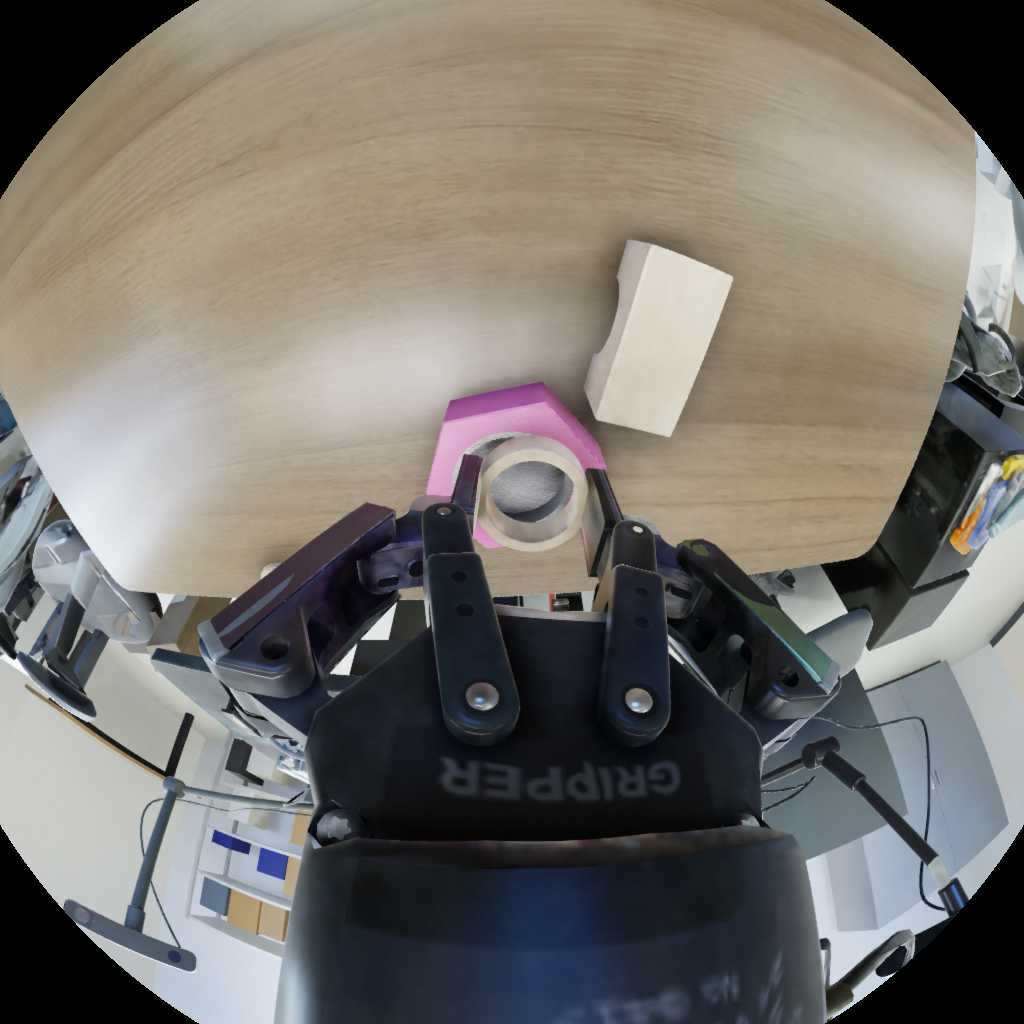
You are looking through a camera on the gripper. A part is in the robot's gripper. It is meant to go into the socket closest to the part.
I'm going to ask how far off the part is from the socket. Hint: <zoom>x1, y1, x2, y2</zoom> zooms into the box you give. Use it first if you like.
<zoom>390, 350, 650, 610</zoom>
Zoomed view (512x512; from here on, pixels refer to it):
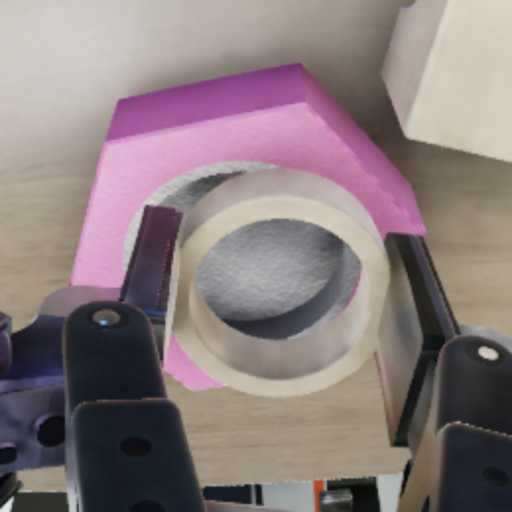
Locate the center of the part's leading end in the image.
(278, 267)
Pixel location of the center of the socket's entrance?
(241, 265)
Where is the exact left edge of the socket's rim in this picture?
(135, 268)
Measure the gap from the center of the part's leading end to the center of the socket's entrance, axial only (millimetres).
5.2 mm
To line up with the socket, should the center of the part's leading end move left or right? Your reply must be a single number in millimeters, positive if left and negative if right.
7.2
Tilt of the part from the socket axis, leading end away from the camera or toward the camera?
away
